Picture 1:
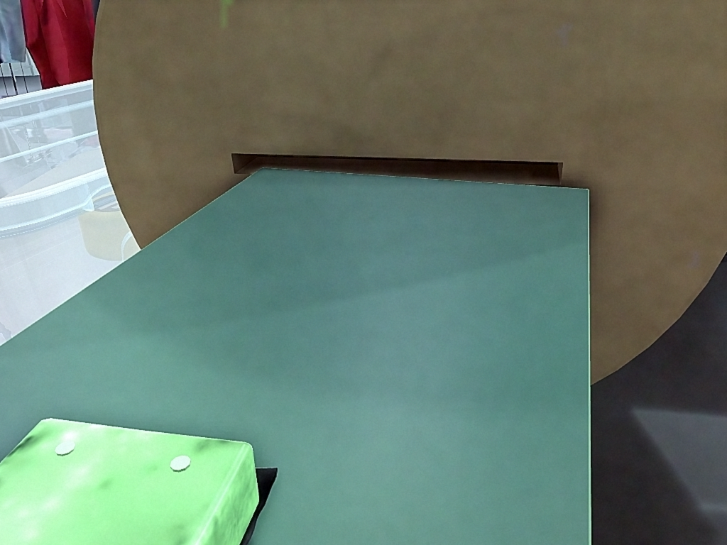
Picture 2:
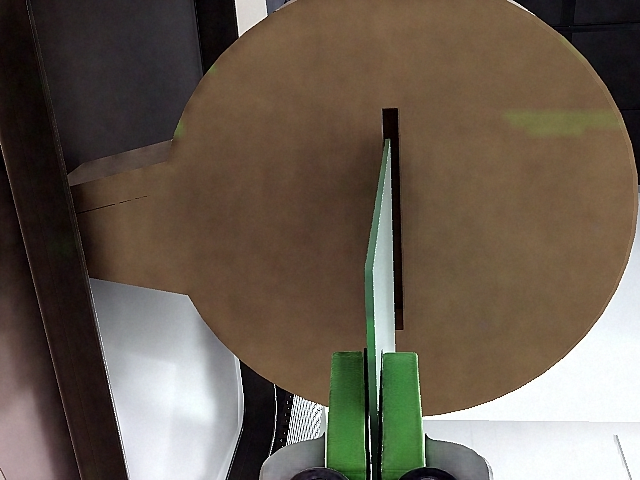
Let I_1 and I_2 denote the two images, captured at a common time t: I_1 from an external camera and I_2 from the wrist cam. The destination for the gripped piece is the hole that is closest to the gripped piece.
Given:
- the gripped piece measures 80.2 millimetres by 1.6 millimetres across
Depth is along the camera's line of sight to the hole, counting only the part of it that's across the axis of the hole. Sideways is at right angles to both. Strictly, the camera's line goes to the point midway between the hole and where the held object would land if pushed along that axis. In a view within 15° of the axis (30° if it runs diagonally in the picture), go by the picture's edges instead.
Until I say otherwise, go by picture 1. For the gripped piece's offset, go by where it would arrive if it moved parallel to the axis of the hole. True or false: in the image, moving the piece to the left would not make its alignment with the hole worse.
True

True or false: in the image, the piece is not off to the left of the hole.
True

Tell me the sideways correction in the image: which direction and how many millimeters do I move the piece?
Left, 7 mm

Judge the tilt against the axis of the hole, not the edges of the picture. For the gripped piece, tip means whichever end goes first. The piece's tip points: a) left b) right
b

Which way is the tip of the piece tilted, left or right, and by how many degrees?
Right, 4 degrees

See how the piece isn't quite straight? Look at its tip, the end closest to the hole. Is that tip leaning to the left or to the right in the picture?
Right

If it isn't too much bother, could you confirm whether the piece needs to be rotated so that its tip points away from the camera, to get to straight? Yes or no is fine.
Yes

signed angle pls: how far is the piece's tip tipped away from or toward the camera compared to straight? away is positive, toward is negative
-3°
